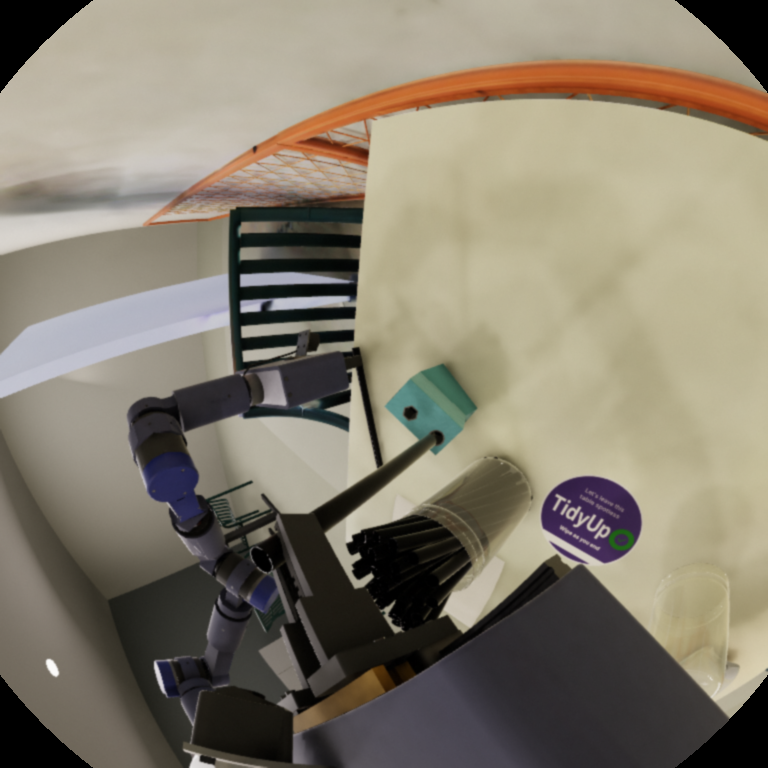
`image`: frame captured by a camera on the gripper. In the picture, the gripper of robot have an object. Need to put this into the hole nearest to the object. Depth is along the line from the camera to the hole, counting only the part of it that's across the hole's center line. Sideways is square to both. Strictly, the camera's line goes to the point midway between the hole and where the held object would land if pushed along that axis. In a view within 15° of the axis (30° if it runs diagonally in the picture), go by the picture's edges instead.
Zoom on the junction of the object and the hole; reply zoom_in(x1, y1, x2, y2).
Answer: zoom_in(390, 390, 490, 490)
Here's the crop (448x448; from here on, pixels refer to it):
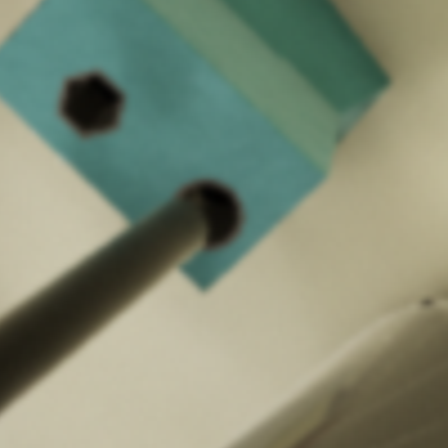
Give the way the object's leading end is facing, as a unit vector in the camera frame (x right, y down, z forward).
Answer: [0.43, -0.08, 0.90]
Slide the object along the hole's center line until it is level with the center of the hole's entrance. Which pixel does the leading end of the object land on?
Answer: (201, 181)
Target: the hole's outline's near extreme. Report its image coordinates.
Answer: (219, 187)
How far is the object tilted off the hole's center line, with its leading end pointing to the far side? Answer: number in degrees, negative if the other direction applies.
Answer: +0.8
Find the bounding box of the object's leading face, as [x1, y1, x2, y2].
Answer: [151, 198, 207, 255]
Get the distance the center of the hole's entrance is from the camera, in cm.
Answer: 32.0 cm
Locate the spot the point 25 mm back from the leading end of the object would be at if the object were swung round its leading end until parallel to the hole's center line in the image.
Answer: (157, 272)
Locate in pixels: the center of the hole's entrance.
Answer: (206, 214)
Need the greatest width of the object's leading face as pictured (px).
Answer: 59 px
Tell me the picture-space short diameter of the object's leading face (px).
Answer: 54 px
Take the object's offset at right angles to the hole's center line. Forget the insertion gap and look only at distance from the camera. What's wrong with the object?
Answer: Too close to the camera.
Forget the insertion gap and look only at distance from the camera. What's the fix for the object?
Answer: Move it away from the camera.
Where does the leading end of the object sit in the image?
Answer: (179, 227)
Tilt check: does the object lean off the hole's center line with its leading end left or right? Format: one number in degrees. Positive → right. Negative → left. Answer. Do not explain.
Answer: +9.6
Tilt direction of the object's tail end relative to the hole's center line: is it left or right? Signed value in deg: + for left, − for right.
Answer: +9.6
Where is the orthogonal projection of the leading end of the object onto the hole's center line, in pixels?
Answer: (184, 264)
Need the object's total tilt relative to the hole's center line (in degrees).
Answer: 9.7°
